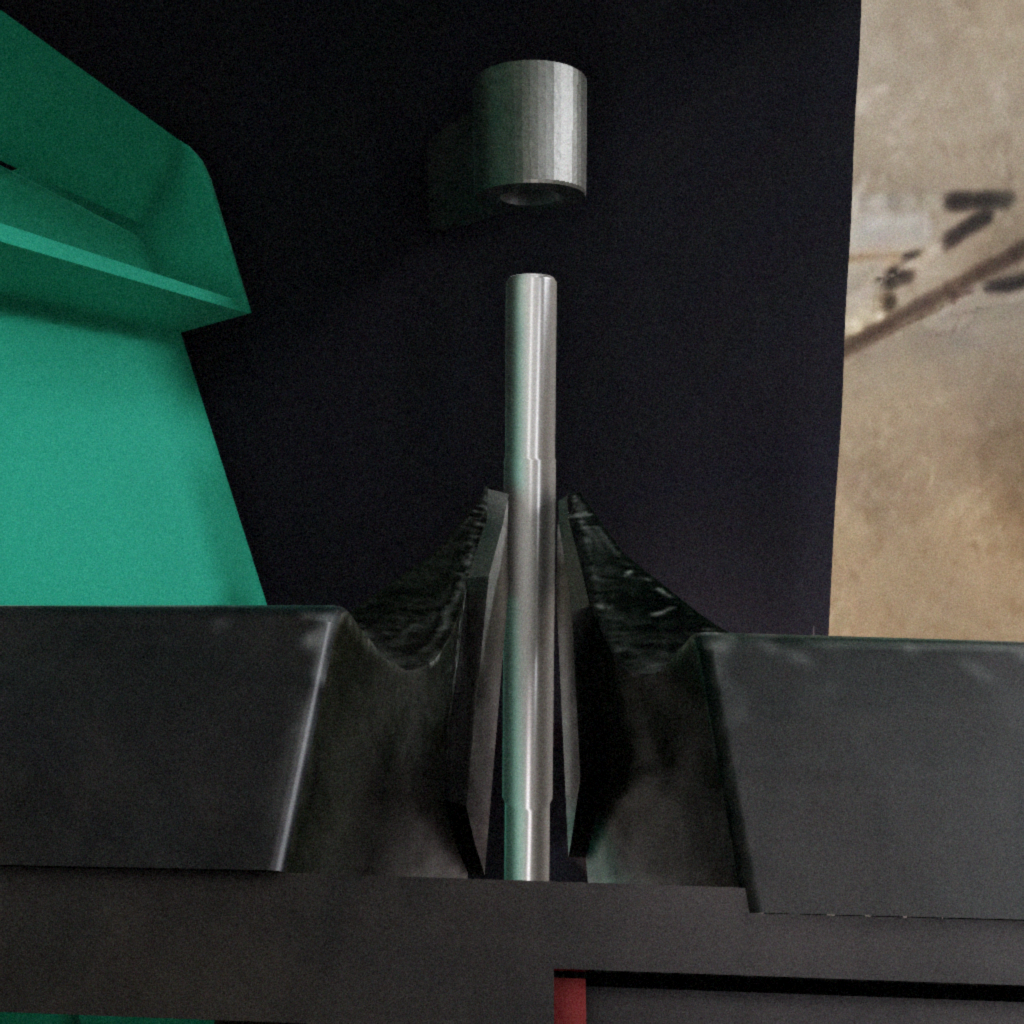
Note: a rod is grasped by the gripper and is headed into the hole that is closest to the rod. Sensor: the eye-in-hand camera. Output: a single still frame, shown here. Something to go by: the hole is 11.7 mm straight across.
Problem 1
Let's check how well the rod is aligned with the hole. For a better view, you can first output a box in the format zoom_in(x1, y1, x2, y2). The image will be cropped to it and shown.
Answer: zoom_in(380, 140, 750, 510)
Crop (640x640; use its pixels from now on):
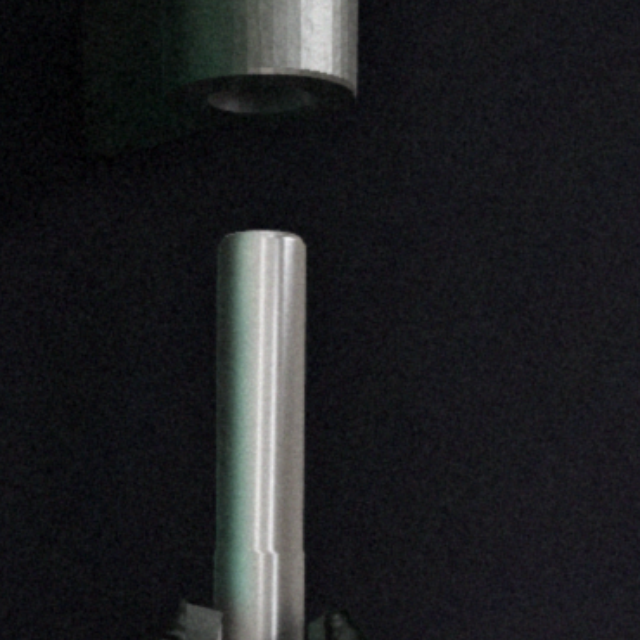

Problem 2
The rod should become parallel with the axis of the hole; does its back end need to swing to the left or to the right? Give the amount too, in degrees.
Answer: 1° right

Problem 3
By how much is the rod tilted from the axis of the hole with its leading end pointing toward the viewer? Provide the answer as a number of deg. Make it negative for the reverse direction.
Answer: -4

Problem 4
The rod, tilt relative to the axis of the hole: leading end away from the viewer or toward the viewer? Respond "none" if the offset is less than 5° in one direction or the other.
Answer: none

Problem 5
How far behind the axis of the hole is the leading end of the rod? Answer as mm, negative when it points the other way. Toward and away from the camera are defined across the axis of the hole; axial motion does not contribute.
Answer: -3.5

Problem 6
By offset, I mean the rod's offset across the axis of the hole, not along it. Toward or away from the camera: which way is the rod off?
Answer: Toward the camera

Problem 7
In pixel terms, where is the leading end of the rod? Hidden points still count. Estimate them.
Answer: (261, 238)

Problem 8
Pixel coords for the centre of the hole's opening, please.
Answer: (259, 100)

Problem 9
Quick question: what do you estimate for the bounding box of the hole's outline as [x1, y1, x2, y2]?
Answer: [208, 86, 311, 112]

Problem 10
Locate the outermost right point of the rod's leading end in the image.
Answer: (306, 238)

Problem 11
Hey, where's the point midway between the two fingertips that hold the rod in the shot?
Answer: (260, 600)

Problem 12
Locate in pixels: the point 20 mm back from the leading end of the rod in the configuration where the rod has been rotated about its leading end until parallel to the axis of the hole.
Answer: (262, 419)

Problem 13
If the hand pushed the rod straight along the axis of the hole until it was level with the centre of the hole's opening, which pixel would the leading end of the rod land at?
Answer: (261, 91)
